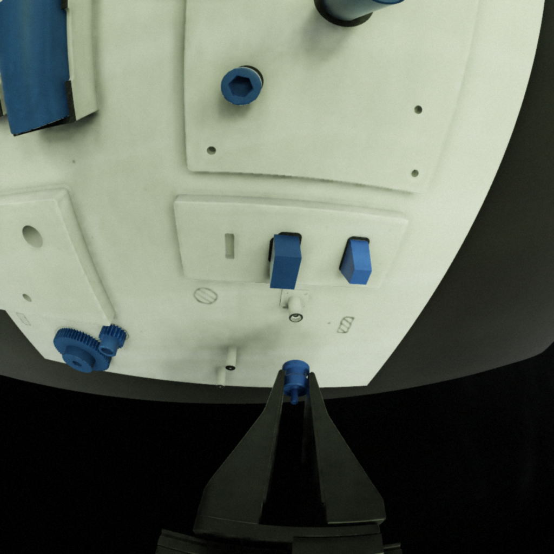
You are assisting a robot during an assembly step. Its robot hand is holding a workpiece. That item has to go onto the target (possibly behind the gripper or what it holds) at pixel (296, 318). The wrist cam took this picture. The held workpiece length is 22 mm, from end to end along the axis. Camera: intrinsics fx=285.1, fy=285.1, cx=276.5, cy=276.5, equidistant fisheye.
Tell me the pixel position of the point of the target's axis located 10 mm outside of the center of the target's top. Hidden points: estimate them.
(297, 331)
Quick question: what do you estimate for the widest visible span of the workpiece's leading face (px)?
27
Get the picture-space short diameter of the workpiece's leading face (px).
16
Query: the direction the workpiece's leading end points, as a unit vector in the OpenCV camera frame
[0.08, -0.58, 0.81]
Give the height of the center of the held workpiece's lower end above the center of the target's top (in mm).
33.5
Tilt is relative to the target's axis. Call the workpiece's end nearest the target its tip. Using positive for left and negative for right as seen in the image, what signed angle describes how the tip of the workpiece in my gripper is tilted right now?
-5°
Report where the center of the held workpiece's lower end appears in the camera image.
(295, 367)
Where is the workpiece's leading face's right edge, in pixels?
(309, 367)
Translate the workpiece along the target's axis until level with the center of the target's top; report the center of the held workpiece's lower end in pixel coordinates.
(292, 318)
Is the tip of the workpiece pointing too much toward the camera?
No
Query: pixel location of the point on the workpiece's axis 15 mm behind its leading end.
(294, 390)
